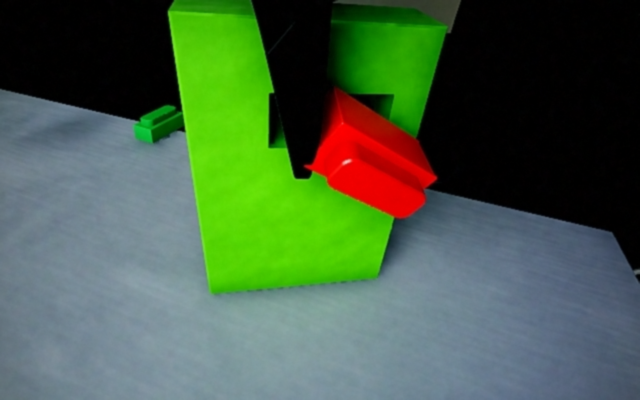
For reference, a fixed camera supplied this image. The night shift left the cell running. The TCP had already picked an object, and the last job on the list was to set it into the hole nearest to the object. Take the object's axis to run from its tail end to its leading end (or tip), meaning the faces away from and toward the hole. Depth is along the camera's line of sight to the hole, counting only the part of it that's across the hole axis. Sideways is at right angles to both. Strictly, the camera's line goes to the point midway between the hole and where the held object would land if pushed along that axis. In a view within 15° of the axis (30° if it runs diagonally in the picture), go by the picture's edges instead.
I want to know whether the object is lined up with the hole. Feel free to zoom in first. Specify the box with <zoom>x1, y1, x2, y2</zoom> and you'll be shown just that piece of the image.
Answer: <zoom>210, 0, 550, 340</zoom>
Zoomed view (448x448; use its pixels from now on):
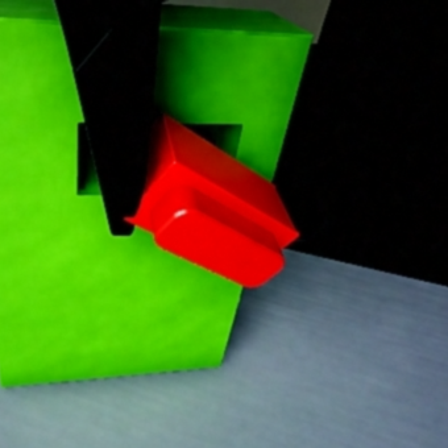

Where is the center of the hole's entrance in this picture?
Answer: [158, 160]

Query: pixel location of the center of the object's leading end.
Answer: [200, 177]

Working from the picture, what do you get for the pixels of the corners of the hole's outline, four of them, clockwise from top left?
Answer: [77, 122], [243, 124], [228, 193], [77, 195]

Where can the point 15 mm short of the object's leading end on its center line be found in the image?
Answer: [217, 227]

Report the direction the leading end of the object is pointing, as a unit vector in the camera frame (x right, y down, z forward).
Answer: [-0.13, -0.74, 0.66]

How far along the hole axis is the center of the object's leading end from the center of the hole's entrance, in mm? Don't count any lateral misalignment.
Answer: 6 mm

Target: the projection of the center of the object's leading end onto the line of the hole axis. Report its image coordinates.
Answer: [165, 173]

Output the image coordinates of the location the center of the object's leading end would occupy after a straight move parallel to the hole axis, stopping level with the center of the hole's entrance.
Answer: [192, 164]

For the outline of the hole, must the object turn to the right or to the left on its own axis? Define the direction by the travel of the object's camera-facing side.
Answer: Left

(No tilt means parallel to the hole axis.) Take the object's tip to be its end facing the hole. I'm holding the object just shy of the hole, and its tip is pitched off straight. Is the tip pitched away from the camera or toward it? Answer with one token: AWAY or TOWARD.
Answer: TOWARD

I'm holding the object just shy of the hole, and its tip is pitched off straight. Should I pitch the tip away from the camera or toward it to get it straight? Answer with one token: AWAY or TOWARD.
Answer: AWAY

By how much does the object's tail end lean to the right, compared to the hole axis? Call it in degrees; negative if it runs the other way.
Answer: -7

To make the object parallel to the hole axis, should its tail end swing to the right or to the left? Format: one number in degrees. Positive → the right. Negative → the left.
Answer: 7

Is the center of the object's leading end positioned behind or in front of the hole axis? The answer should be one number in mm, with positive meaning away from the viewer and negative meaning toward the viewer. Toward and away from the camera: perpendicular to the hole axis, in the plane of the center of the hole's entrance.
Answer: 5

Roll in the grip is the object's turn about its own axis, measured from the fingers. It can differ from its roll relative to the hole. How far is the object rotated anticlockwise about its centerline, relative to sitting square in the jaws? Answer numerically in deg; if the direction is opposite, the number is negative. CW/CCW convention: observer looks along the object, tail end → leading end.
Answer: -28

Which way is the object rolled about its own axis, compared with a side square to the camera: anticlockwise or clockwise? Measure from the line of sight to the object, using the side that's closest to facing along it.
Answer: Anticlockwise
